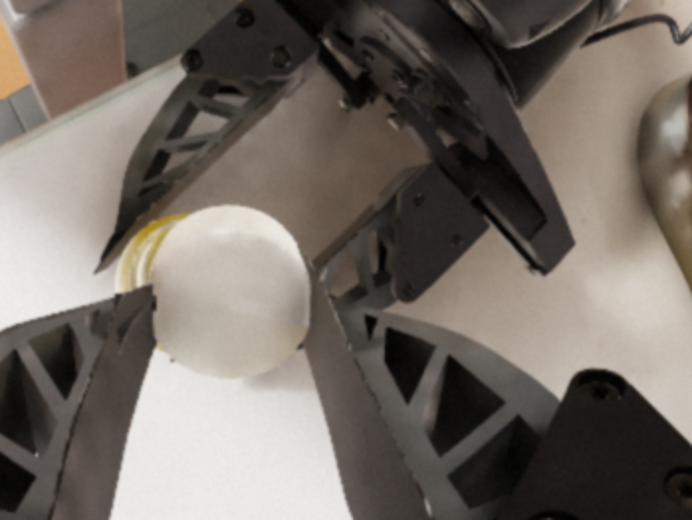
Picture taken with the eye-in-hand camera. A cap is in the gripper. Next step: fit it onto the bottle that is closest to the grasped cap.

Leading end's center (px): x=228, y=277
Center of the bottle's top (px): x=200, y=280
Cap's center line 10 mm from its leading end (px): x=229, y=295
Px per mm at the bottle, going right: 4.4
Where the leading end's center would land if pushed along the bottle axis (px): x=221, y=280

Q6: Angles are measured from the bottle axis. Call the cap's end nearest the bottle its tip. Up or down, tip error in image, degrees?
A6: Up 24°

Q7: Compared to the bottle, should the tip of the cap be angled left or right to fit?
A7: Left.

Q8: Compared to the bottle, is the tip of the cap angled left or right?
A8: Right.
